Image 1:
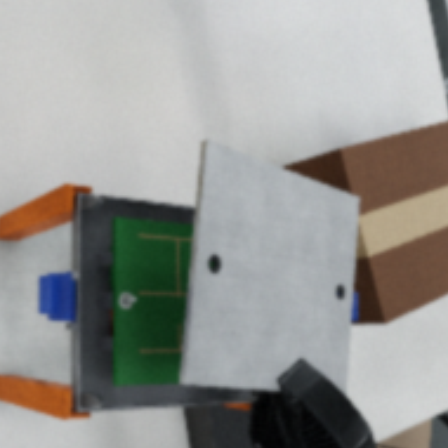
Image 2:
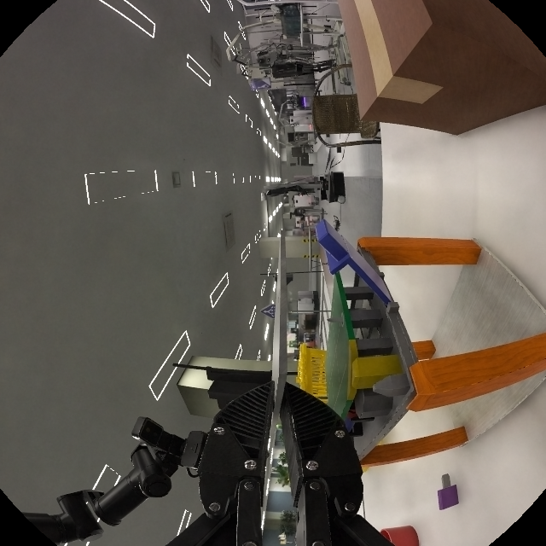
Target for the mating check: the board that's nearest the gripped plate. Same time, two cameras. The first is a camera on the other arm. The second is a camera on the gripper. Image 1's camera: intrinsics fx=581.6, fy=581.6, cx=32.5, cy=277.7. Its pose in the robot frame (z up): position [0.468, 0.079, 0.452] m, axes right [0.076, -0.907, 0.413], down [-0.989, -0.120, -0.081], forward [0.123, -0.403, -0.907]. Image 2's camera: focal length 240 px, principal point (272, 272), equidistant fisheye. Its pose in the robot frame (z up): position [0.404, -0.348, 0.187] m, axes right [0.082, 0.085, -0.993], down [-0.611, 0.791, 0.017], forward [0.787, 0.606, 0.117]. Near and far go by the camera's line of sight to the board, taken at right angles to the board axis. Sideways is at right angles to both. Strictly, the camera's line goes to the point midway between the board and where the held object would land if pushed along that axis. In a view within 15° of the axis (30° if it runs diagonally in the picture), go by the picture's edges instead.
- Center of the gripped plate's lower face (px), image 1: (277, 279)
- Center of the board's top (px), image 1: (201, 302)
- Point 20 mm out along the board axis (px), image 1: (224, 301)
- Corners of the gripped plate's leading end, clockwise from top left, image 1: (201, 140), (354, 198), (340, 394), (178, 383)
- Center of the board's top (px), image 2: (334, 367)
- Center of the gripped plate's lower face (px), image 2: (279, 345)
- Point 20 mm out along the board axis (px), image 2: (310, 368)
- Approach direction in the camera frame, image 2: [0.99, -0.02, -0.12]
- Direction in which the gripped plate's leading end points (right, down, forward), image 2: [1.00, 0.05, 0.00]
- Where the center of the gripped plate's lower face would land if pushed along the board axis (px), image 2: (334, 344)
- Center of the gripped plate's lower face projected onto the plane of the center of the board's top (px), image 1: (221, 285)
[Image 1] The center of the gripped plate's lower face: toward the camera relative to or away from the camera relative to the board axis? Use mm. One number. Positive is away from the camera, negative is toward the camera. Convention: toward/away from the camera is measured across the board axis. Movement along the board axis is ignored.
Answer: 17.6
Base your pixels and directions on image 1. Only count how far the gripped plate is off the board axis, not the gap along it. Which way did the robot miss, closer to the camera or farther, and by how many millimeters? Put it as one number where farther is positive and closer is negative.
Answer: +17.6 mm
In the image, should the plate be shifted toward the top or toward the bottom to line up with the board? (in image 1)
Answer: Toward the bottom
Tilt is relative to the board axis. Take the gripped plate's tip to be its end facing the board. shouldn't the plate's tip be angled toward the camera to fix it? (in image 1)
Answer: no
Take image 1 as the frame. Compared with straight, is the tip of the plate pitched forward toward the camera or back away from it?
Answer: The tip is pitched forward toward the camera.
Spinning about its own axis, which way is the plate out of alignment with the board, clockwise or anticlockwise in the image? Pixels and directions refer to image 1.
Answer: It's out clockwise.
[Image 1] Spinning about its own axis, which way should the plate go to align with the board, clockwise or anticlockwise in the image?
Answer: It should go anticlockwise.
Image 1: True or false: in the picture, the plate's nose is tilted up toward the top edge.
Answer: True
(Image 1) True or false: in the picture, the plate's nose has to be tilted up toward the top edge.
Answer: False
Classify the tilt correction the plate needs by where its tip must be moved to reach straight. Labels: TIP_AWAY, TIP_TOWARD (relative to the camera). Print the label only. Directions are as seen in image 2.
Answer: TIP_TOWARD
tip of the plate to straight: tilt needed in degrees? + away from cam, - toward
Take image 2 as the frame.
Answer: -7.6°
